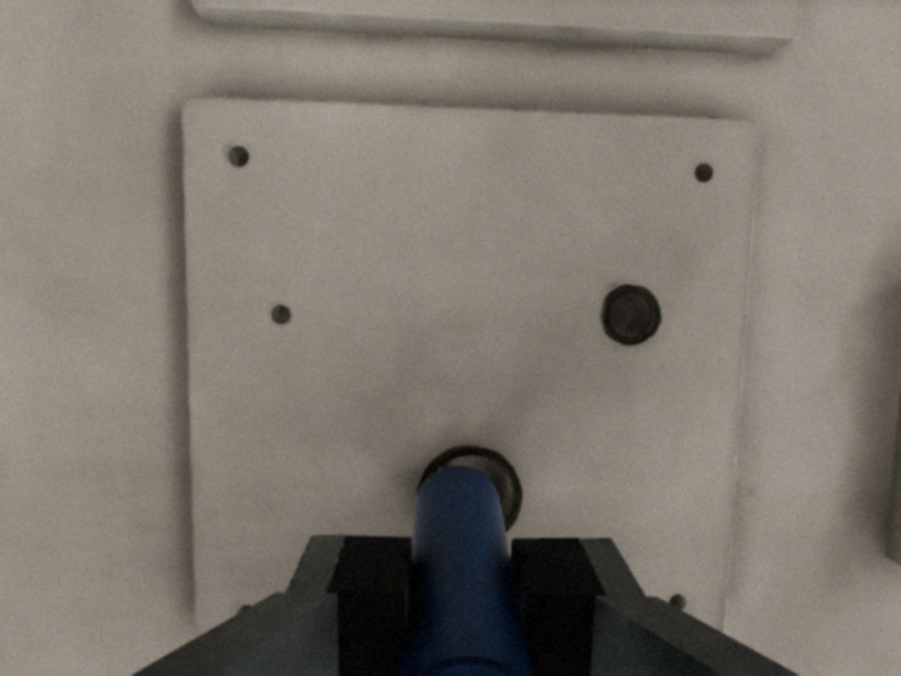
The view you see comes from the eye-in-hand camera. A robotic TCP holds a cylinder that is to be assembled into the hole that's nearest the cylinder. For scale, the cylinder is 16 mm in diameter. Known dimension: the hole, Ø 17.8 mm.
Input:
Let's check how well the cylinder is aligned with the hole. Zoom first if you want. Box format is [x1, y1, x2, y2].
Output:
[250, 316, 610, 676]
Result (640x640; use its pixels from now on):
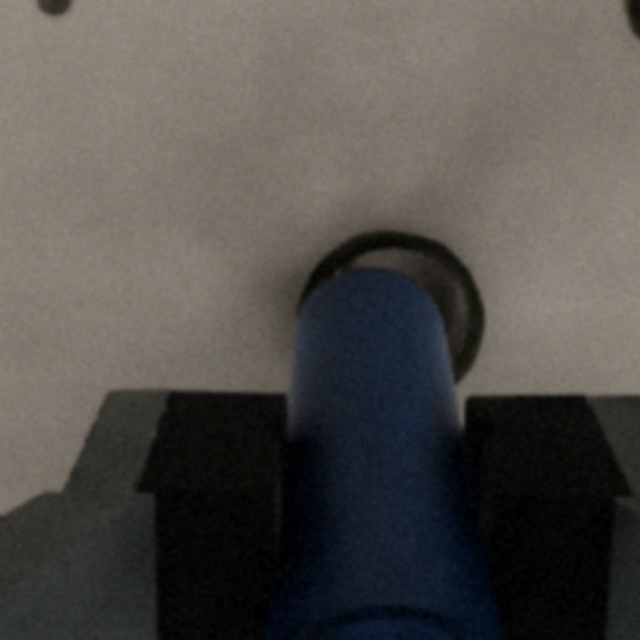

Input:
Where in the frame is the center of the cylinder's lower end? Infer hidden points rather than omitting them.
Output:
(369, 333)

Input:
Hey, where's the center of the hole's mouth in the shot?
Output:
(391, 324)

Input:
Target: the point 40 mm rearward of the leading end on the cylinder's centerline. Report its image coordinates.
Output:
(382, 612)

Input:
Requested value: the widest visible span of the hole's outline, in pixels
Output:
157 px

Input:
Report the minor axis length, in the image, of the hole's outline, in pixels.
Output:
149 px

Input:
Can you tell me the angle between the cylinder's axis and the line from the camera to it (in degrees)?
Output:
28°

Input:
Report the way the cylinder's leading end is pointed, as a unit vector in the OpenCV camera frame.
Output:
[-0.01, -0.22, 0.98]

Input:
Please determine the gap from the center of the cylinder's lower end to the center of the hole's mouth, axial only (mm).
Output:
7 mm

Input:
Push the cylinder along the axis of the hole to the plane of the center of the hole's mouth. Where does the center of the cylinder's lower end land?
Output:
(363, 310)

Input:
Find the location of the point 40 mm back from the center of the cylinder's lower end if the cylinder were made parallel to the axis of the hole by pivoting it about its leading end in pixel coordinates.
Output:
(421, 550)

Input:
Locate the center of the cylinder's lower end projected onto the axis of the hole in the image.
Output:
(398, 348)

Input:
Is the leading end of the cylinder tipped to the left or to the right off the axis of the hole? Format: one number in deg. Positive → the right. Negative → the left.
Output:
5

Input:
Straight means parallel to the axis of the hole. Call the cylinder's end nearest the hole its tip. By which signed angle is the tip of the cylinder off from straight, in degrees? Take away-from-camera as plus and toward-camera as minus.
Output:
-6°

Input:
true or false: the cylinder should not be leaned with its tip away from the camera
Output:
false

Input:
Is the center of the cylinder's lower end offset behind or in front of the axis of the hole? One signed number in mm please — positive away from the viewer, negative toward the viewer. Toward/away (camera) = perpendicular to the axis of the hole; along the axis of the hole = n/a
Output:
-2

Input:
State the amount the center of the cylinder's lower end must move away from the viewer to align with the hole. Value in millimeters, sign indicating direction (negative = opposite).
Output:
2

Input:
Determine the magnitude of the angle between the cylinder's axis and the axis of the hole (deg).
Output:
8°
